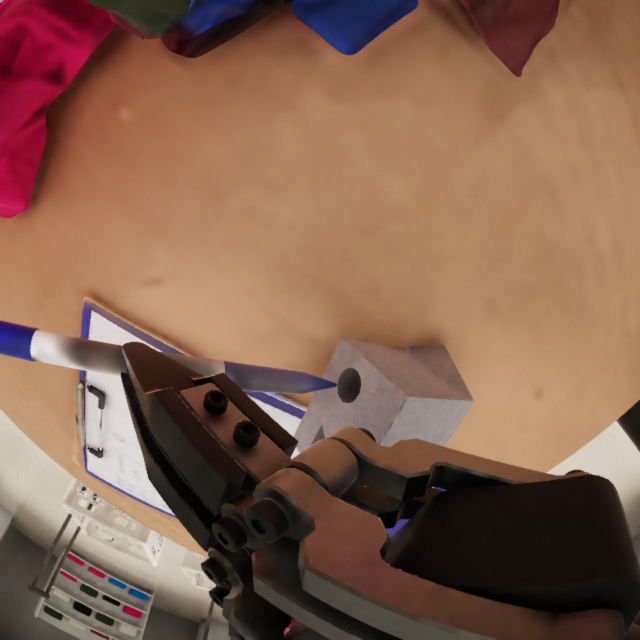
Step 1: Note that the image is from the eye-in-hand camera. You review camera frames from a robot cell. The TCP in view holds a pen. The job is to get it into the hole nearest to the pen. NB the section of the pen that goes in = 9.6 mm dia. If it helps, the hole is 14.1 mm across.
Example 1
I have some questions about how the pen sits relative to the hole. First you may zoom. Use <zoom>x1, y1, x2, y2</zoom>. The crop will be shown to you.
<zoom>260, 330, 380, 450</zoom>
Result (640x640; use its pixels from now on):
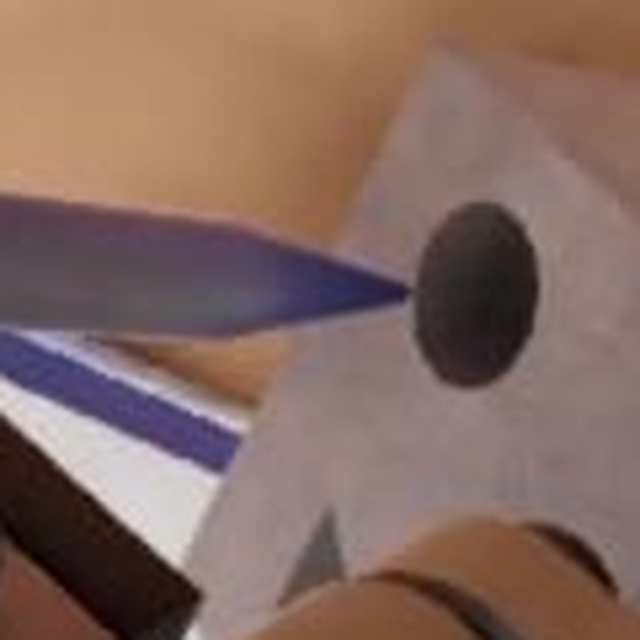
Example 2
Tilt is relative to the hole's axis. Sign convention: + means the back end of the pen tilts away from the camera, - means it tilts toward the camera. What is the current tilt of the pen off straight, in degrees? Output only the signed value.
+4.7
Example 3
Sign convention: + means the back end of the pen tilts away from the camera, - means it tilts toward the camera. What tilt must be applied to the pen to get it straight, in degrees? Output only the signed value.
-4.7
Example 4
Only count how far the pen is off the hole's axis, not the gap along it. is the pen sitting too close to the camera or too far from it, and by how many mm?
too far from the camera, 7 mm
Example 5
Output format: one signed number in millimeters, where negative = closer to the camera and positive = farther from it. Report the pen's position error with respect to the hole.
7
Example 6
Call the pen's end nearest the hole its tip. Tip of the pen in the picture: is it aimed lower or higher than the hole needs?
higher
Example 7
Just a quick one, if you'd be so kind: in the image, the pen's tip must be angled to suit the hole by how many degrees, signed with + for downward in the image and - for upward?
+2.7°
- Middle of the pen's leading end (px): (404, 293)
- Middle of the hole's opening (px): (473, 295)
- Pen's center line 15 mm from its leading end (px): (233, 280)
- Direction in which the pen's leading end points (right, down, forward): [0.86, 0.16, 0.49]
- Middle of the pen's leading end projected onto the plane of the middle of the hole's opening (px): (415, 294)
